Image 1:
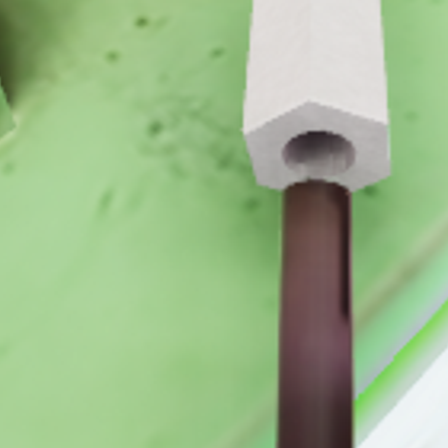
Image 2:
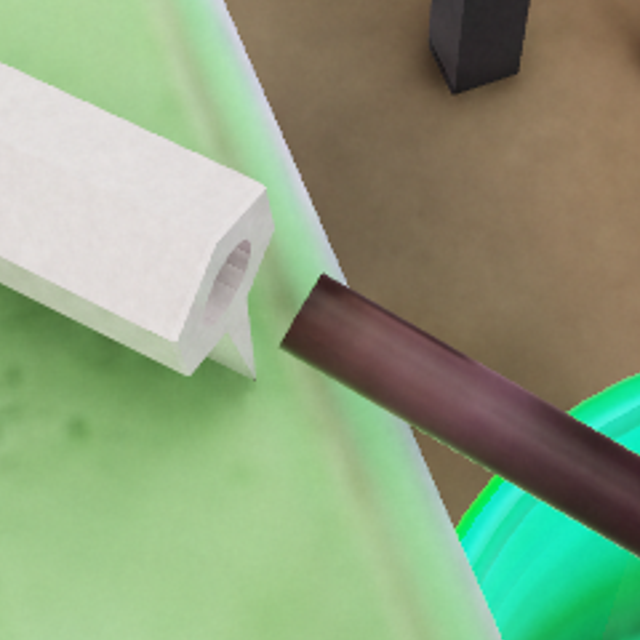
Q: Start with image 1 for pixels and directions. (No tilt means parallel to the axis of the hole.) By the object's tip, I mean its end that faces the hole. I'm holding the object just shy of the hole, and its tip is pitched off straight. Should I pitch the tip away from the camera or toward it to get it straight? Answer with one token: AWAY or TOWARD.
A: AWAY

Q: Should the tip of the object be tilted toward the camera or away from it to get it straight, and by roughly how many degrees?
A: Away from the camera, 11.7°

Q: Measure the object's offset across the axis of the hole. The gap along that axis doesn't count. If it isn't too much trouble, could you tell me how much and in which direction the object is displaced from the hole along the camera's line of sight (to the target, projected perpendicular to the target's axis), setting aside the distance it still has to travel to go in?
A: 2.2 mm toward the camera

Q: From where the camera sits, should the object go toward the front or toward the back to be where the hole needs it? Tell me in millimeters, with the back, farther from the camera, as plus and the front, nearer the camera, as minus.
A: +2.2 mm

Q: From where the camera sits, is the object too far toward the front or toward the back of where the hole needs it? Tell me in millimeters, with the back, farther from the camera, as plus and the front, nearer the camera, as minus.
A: -2.2 mm
